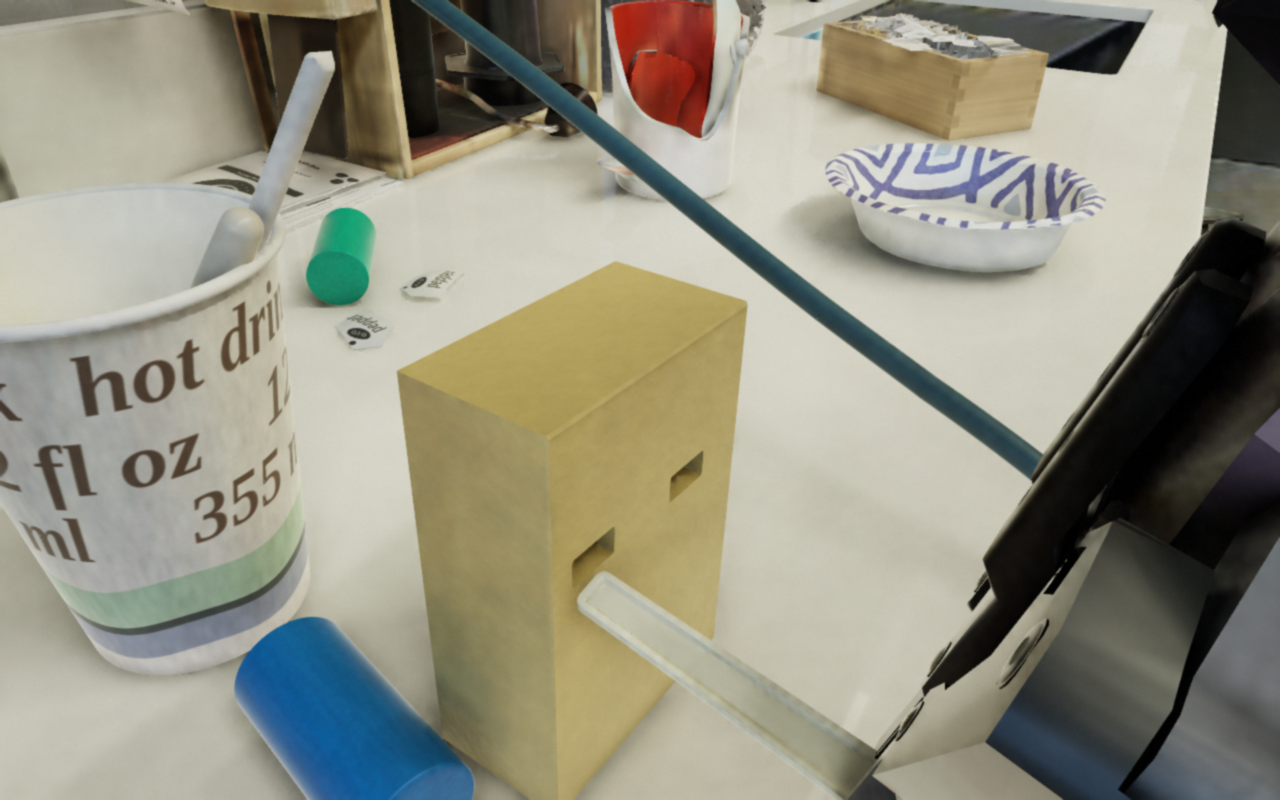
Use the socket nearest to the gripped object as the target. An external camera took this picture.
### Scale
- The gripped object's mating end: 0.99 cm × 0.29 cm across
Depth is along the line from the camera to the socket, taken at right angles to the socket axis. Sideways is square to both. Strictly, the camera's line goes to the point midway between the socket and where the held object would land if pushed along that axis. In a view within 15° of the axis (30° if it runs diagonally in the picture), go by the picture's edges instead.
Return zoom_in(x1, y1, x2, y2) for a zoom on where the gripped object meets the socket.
zoom_in(490, 460, 760, 730)
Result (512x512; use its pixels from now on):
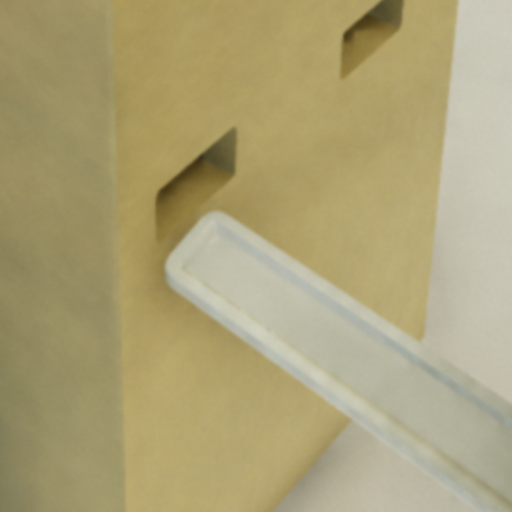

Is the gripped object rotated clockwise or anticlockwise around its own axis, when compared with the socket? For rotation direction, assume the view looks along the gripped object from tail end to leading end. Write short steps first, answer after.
Across its leading end, its midline runs from (158,274) to (213,210)
Matched to the socket, that would run from (159,267) to (212,217)
So it's rolled about 17° anticlockwise
=> Anticlockwise

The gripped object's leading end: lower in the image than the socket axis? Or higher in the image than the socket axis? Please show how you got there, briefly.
Leading end at (186,241), socket at (197,183)
Gap along the axis ≈ 2.0 mm
Pushed straight in, it lands at (172,234)
Its miss has a component of 56.2 px toward the bottom of the picture
Scale that way ≈ 9.41 px/mm
Offset = 56.2 / 9.41 = 6.0 mm
=> Lower

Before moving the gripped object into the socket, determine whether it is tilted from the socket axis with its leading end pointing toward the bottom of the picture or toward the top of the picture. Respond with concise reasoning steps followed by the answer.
Leading end at (186,241)
30 mm back along its center line: (418,404)
If it were straight, that would be at (426,368)
The difference has a component of 35.8 px toward the bottom of the picture
At about 10.25 px/mm, that's 35.8 / 10.25 = 3.5 mm
Its tail end leans asin(3.5 / 30) = 7° that way, so its leading end points toward the top of the picture
=> Up

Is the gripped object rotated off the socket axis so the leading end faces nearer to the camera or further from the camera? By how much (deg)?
8° nearer

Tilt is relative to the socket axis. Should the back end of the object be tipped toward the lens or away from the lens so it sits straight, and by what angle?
Toward the lens, 8°

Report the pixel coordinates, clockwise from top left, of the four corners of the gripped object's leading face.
(213,203), (214,216), (159,280), (157,268)

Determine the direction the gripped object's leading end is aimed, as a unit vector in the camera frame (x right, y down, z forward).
[-0.80, -0.47, 0.37]

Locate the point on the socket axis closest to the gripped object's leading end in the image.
(211,191)
